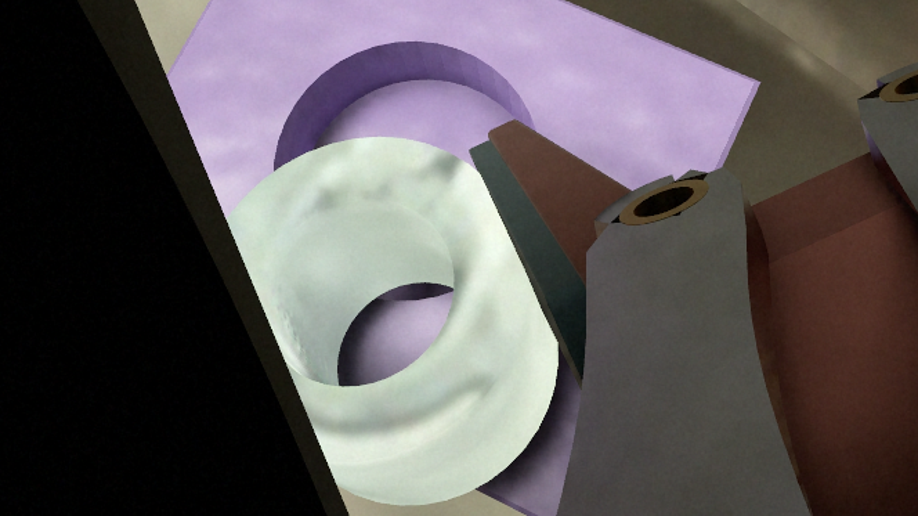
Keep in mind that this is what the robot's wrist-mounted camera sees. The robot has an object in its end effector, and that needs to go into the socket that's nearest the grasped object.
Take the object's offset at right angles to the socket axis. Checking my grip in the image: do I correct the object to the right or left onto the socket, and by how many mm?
Left, 3.7 mm
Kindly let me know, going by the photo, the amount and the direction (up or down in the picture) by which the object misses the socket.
Down, 30.1 mm
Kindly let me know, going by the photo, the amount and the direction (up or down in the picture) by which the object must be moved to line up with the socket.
Up, 30.1 mm
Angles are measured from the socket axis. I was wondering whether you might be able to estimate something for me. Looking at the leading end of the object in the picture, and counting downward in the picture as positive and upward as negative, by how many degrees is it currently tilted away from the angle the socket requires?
+10°
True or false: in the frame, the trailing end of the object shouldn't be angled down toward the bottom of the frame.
False
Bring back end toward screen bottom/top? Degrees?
Toward screen bottom, 10°
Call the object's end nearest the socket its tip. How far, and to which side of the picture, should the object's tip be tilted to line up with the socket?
6° to the left
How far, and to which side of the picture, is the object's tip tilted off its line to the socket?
6° to the right
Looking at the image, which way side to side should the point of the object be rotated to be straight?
Left
